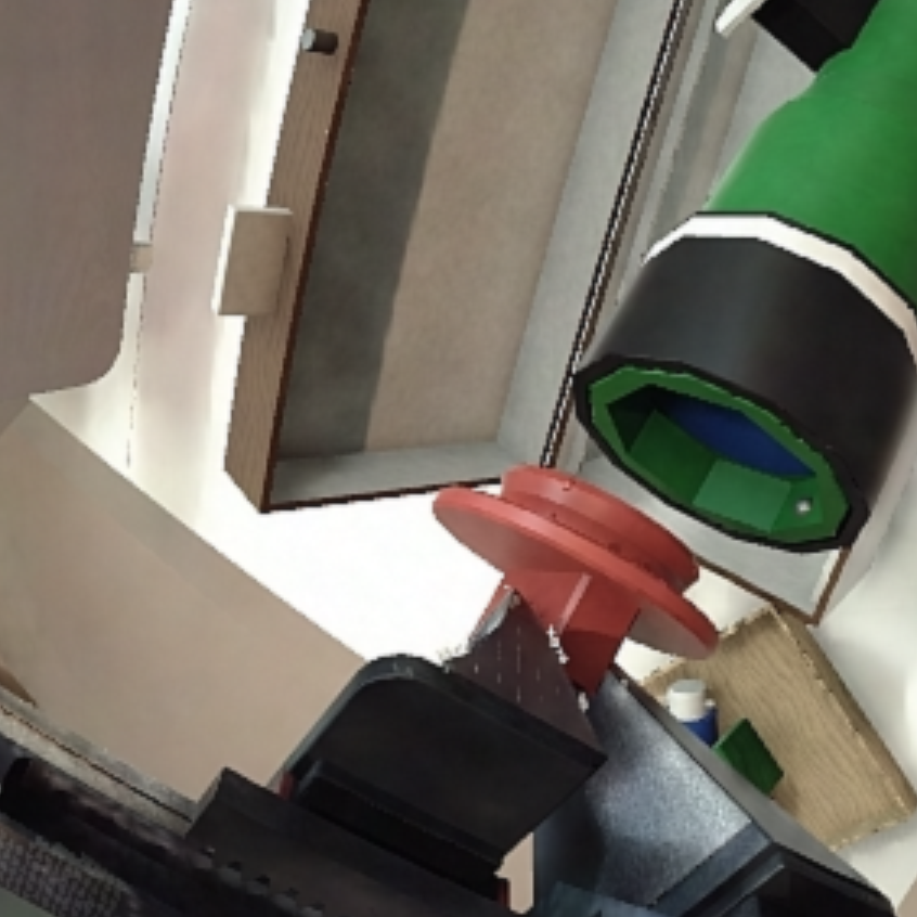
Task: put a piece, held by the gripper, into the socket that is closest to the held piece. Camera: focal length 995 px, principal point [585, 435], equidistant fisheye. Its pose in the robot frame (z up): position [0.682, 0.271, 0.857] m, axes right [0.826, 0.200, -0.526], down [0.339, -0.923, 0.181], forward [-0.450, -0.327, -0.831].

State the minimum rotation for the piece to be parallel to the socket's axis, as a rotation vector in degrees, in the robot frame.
[-6, 0, 0]
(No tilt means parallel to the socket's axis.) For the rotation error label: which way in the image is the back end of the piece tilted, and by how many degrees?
Right, 2°
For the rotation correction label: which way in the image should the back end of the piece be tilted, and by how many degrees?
Left, 2°
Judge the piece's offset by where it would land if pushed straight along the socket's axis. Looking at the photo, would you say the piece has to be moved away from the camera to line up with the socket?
No
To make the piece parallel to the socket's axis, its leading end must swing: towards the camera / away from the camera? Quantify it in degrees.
away, 5 degrees
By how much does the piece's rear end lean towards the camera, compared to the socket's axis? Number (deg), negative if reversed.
-5
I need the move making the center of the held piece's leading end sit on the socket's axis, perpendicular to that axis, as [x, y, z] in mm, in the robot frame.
[13.9, 1.5, 0.7]
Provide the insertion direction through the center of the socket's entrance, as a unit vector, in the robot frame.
[-0.04, 0.70, -0.71]
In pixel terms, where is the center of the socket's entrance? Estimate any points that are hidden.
[713, 463]
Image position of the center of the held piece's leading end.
[604, 521]
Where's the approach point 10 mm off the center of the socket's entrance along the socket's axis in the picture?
[689, 507]
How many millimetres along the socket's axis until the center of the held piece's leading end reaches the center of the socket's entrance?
18 mm
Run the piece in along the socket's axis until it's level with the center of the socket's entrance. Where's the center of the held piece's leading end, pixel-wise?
[649, 444]
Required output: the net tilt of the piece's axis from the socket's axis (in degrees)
6 degrees
